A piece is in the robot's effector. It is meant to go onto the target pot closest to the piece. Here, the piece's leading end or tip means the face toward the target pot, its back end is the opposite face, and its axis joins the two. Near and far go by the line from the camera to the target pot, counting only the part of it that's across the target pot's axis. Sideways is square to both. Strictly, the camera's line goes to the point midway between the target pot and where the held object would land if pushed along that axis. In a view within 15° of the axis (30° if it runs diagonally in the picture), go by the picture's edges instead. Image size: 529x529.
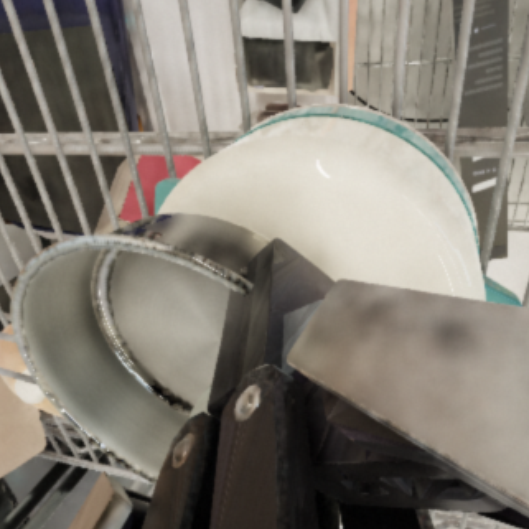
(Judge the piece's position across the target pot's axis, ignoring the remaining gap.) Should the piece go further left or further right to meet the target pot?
right
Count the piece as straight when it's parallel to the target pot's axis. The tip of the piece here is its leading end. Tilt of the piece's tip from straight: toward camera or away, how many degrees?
Toward, 3°
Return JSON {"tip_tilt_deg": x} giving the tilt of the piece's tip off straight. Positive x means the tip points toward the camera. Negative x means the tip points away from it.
{"tip_tilt_deg": 3}
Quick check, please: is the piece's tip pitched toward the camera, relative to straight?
Yes
